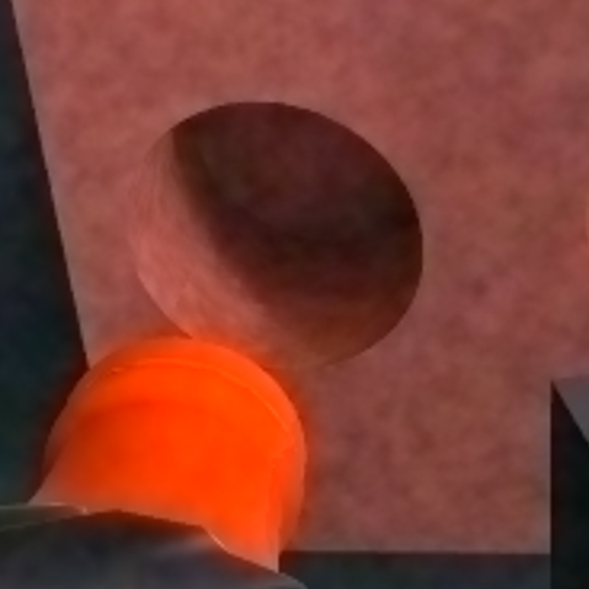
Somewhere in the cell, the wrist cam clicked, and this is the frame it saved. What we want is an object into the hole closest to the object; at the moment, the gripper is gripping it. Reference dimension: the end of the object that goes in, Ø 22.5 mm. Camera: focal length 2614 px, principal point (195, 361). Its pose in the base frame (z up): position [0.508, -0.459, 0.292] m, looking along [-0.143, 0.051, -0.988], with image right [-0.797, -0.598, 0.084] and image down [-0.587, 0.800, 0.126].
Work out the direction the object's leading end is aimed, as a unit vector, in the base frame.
[0.03, -0.41, -0.91]

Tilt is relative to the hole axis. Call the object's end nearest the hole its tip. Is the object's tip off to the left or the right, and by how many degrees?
The left, 3°

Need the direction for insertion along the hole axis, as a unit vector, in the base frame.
[0.00, -0.52, -0.85]

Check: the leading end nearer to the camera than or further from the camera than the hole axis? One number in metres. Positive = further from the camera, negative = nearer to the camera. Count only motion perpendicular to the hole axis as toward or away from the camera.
-0.0018

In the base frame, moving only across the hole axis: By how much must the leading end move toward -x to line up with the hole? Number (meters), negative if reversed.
+0.0003

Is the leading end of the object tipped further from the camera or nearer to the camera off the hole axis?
Further

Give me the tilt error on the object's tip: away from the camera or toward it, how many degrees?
Away from the camera, 6°

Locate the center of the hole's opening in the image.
(272, 239)

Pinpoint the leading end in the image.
(184, 443)

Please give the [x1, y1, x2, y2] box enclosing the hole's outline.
[125, 101, 422, 369]

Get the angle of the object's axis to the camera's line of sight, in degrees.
31 degrees

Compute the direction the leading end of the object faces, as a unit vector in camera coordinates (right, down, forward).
[0.15, -0.46, 0.88]

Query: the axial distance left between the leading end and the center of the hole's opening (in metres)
0.0367 m

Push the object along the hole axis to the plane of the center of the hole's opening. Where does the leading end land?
(280, 225)
